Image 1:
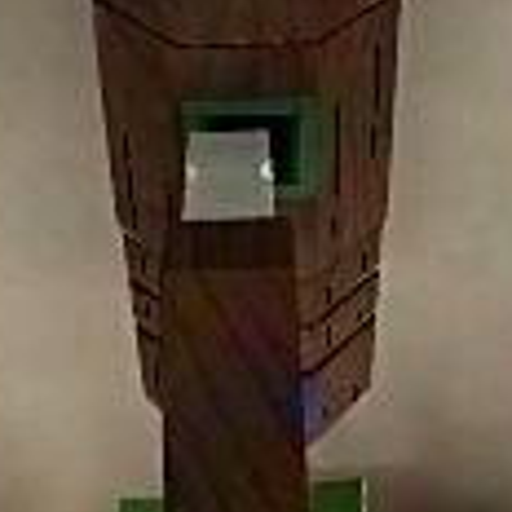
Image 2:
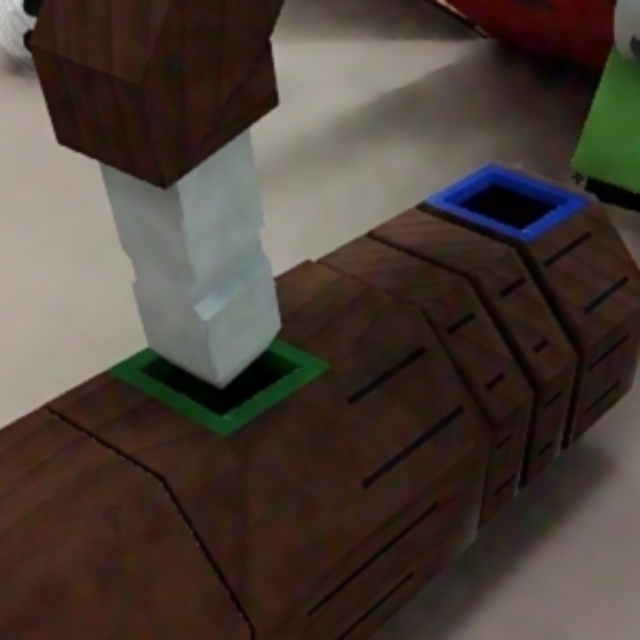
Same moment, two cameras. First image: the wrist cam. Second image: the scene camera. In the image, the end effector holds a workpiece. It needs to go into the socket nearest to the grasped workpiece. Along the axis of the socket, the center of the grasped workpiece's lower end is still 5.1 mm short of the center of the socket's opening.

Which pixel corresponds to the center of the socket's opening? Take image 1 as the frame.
(251, 151)

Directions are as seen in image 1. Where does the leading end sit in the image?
(230, 155)

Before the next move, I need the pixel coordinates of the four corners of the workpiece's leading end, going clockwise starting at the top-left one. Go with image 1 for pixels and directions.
(196, 127), (261, 125), (264, 182), (199, 185)

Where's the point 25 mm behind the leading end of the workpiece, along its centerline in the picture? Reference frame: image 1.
(230, 240)

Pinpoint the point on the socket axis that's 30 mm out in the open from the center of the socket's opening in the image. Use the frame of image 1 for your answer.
(258, 288)

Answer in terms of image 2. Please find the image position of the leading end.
(219, 355)

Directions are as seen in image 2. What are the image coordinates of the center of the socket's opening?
(220, 368)

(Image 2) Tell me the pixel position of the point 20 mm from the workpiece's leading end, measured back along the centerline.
(192, 229)

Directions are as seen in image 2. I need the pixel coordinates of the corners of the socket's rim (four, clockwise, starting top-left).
(142, 369), (217, 327), (296, 366), (222, 413)

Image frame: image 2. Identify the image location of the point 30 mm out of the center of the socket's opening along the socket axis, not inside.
(219, 155)

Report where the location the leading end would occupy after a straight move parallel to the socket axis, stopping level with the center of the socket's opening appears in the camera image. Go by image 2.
(219, 389)

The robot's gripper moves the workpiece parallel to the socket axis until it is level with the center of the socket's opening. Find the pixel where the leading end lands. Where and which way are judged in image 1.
(229, 134)

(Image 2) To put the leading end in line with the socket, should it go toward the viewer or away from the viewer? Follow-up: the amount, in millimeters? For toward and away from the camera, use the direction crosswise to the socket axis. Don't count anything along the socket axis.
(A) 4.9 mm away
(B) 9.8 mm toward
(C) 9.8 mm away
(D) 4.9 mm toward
A

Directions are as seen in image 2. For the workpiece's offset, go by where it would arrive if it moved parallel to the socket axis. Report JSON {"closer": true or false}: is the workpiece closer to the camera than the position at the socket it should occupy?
{"closer": true}

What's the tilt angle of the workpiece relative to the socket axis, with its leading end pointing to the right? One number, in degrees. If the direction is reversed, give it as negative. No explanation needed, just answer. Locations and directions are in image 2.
9

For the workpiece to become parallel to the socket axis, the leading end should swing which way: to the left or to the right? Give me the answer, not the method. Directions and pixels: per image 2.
Left

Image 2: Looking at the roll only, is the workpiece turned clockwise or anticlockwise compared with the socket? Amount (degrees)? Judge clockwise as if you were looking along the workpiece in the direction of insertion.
1° anticlockwise

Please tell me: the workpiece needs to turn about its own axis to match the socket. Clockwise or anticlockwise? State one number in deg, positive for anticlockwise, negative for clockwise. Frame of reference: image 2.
-1

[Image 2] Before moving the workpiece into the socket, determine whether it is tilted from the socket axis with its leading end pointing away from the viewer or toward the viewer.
Away

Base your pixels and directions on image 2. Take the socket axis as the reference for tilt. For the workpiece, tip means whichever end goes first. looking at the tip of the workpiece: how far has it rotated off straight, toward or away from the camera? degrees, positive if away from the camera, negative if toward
+10°
